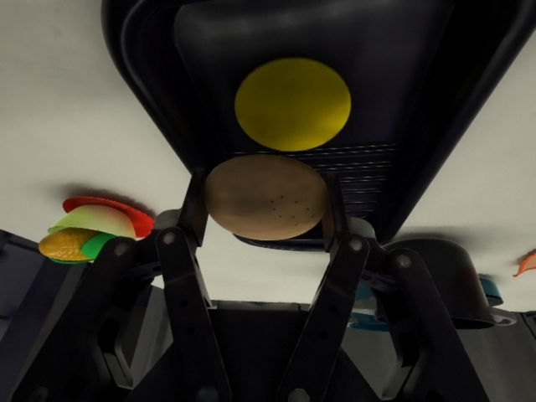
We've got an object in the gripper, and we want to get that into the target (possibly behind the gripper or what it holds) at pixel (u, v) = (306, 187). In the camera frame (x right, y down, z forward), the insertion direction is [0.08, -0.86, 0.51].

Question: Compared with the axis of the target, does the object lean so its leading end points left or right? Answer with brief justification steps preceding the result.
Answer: Leading end at x=266, y=191
20 mm back along its center line: x=264, y=223
If it were straight, that would be at x=263, y=223
The difference has a component of 1.1 px right
At about 1.88 px/mm, that's 1.1 / 1.88 = 0.6 mm
Its rear end leans asin(0.6 / 20) = 2° that way, so its leading end points left
Answer: Left
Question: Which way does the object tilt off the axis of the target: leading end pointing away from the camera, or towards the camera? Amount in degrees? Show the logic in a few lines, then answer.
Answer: Leading end at x=266, y=191
20 mm back along its center line: x=264, y=223
If it were straight, that would be at x=263, y=223
The difference has a component of 0.3 px away from the camera
At about 0.83 px/mm, that's 0.3 / 0.83 = 0.4 mm
Its rear end leans asin(0.4 / 20) = 1° that way, so its leading end points towards the camera
Answer: Towards, 1°
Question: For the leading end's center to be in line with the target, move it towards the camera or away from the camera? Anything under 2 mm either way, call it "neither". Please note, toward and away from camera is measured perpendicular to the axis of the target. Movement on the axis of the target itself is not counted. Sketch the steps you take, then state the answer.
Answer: Leading end at x=266, y=191, target at x=306, y=187
Gap along the axis ≈ 16.3 mm
Pushed straight in, it lands at x=268, y=168
Its miss has a component of 17.3 px towards the camera
Scale that way ≈ 0.93 px/mm
Offset = 17.3 / 0.93 = 18.6 mm
Answer: Away
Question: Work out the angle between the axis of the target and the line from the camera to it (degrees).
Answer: 56°
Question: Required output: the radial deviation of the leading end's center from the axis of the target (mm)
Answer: 30.8 mm
